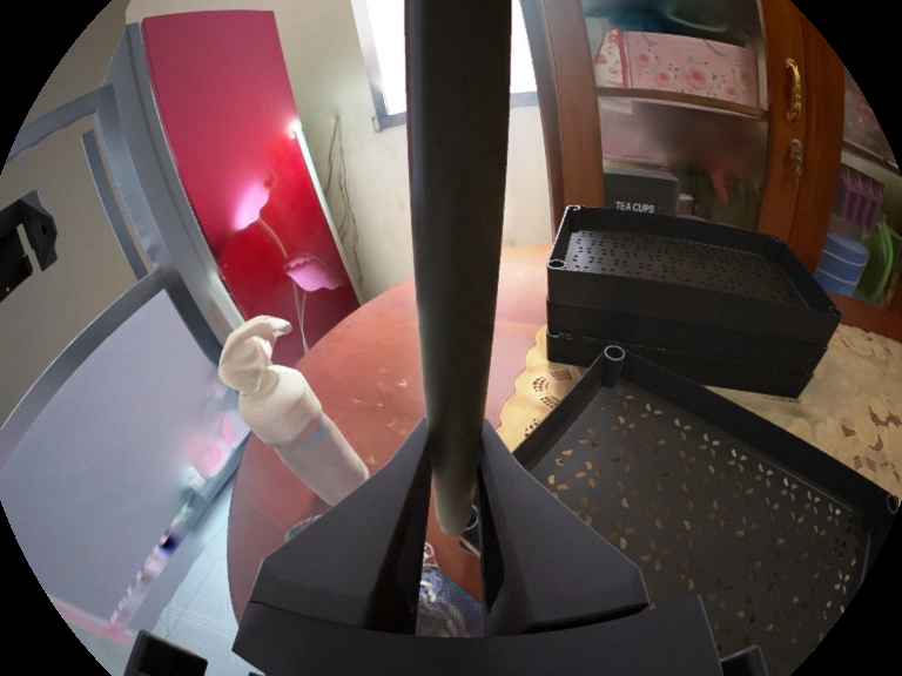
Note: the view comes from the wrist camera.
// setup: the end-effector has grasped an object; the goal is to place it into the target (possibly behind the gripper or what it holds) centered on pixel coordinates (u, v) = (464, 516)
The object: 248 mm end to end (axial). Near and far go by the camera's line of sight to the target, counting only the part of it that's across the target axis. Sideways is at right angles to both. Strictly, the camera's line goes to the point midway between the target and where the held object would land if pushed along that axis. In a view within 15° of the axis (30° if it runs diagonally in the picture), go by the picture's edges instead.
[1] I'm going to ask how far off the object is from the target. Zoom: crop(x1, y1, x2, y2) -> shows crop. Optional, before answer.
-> crop(380, 470, 500, 590)
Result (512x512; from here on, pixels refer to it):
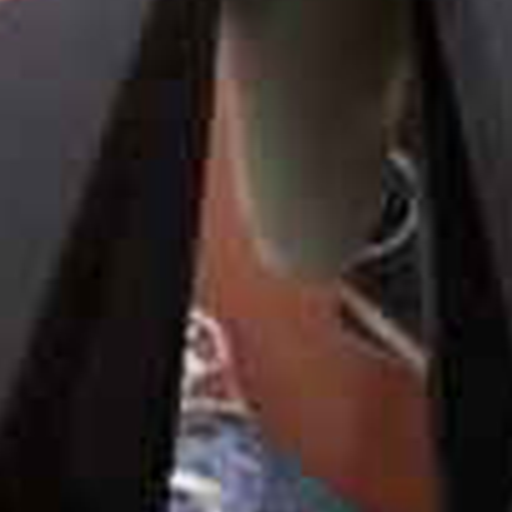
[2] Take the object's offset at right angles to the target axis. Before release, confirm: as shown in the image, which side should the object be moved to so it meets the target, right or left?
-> Right
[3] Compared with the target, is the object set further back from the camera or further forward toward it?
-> Further forward
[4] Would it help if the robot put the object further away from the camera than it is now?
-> Yes
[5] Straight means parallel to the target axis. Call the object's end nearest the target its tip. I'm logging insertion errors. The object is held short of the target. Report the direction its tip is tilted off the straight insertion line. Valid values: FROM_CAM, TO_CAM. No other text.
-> FROM_CAM
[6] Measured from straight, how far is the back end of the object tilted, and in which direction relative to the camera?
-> 3.9°, toward the camera
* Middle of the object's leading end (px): (311, 237)
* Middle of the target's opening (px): (357, 199)
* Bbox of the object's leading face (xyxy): [257, 189, 365, 286]
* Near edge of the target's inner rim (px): (378, 243)
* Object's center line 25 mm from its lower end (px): (312, 169)
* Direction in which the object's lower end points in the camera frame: [0.00, 0.77, 0.63]
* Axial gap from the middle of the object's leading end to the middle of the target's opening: 7.3 mm
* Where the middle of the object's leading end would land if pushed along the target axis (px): (320, 254)
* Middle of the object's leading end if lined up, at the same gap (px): (349, 181)
